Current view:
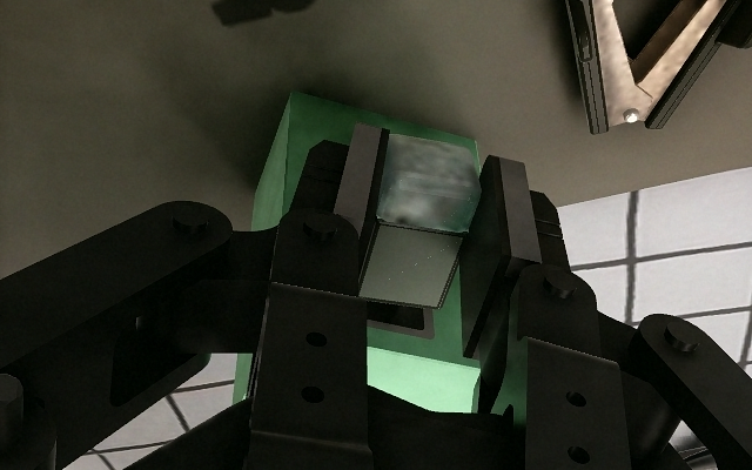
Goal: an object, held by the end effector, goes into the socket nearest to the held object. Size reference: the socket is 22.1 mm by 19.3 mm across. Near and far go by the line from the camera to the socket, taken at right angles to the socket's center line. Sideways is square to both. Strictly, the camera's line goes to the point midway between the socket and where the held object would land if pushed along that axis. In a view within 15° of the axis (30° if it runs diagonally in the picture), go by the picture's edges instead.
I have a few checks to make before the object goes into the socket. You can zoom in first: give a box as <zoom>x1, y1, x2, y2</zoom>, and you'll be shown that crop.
<zoom>270, 110, 560, 400</zoom>
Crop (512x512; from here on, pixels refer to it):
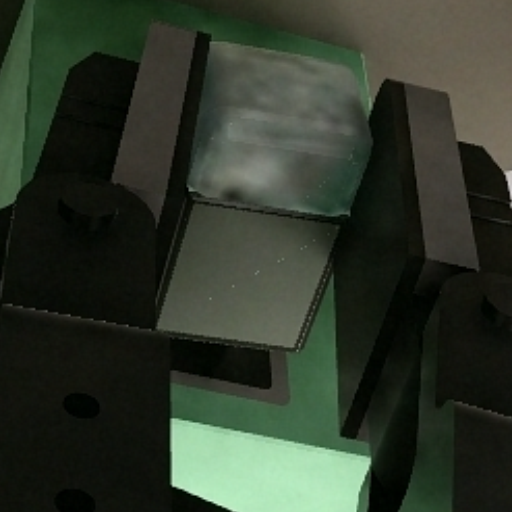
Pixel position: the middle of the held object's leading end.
(217, 299)
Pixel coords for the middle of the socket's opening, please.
(186, 312)
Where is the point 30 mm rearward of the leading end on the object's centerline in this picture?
(283, 101)
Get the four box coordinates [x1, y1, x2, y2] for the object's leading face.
[136, 243, 302, 358]
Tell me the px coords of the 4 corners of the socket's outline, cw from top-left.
(104, 237), (263, 273), (272, 391), (101, 355)
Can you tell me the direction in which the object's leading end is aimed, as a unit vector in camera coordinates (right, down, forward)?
[-0.23, 0.76, 0.61]
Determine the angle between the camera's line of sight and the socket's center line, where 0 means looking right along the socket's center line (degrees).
44.8°
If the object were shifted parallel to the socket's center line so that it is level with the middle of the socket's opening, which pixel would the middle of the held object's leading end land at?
(200, 329)
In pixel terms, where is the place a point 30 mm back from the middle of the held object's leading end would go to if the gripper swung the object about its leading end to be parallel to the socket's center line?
(314, 127)
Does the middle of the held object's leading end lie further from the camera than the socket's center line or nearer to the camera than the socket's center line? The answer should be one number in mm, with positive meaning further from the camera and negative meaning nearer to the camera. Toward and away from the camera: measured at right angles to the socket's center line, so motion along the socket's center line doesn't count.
-1.5
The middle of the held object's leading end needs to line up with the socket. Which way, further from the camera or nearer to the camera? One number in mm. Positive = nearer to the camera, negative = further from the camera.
-1.5
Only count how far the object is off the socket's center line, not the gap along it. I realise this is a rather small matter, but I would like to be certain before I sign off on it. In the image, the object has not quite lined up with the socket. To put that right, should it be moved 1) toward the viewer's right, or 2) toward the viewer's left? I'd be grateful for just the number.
2
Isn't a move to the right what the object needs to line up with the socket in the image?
No
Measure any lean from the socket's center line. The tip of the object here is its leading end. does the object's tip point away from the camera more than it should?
no
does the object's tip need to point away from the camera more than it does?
yes
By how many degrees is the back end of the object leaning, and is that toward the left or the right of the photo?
8.5°, toward the left.
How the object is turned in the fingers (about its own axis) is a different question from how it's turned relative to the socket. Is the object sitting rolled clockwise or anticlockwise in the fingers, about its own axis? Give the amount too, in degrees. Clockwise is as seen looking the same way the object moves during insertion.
Anticlockwise, 8.7°
